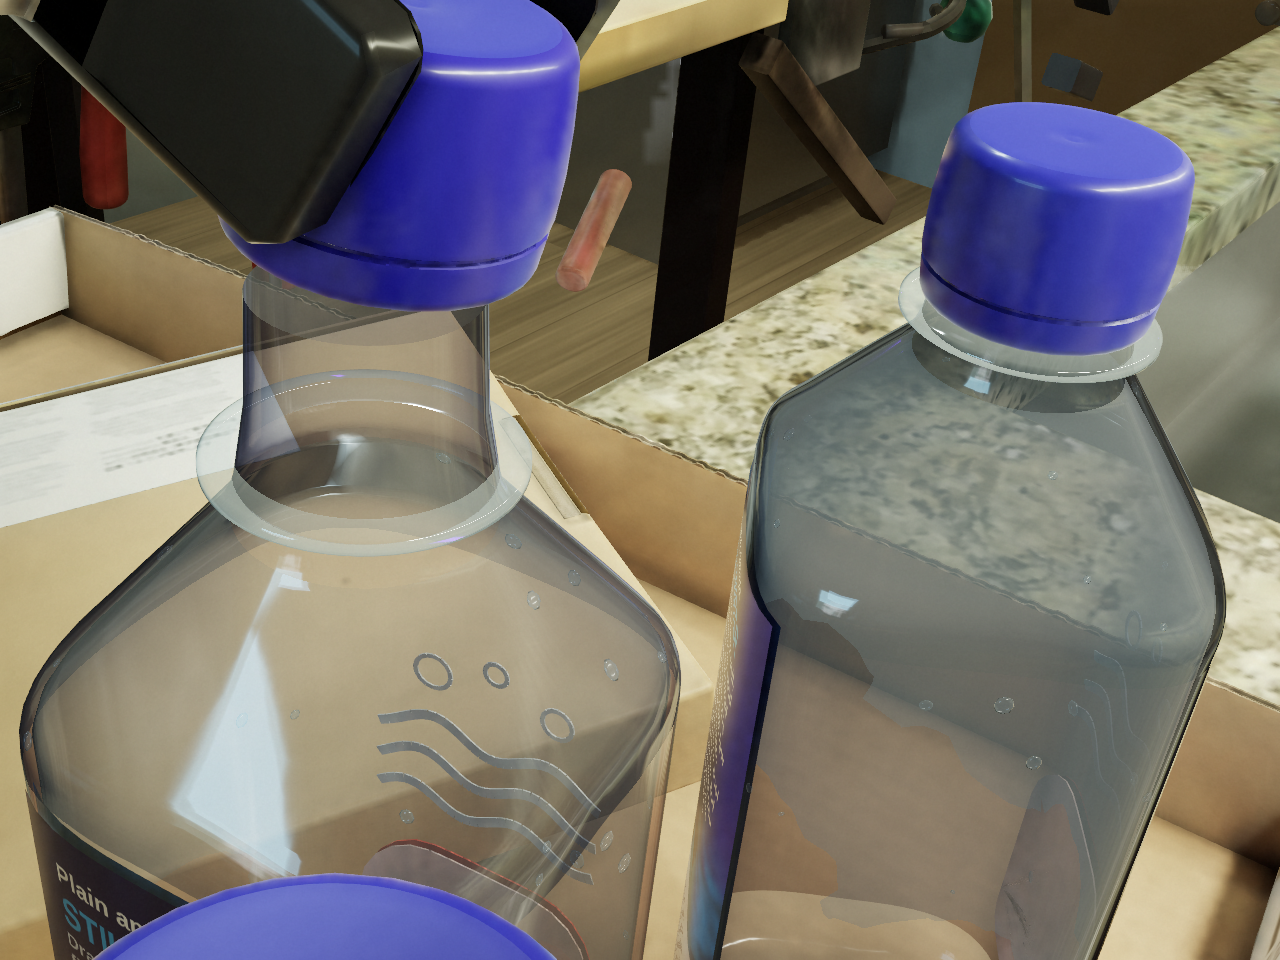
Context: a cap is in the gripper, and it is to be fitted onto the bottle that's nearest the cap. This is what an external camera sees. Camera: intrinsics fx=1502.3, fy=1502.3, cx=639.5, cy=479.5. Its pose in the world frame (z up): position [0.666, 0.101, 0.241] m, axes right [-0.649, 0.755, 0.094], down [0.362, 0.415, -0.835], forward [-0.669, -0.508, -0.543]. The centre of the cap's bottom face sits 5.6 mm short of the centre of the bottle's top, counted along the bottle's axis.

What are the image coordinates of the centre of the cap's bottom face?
(380, 238)
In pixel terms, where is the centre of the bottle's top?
(366, 287)
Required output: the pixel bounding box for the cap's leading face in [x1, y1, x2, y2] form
[215, 171, 537, 315]
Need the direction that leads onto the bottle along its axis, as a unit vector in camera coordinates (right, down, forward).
[-0.09, 0.83, 0.54]
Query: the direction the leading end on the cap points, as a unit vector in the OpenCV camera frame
[-0.23, 0.82, 0.52]
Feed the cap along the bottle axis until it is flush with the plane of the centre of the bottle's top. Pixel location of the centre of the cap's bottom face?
(380, 292)
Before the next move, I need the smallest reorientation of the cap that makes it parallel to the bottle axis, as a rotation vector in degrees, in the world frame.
[5, 6, 0]
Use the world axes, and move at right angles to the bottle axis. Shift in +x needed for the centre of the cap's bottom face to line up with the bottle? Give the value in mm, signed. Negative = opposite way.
0.2
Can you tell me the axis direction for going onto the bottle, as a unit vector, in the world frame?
[0.00, 0.00, -1.00]
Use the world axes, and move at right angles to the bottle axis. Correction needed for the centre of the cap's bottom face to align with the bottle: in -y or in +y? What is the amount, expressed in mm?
-y, 1.7 mm
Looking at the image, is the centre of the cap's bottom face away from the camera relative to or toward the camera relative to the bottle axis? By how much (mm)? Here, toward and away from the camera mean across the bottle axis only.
toward, 1.1 mm
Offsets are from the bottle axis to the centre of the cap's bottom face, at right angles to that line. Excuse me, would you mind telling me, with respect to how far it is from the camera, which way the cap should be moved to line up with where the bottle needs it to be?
Farther from the camera
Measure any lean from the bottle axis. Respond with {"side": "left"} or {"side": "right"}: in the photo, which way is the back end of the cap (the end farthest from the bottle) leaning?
{"side": "right"}
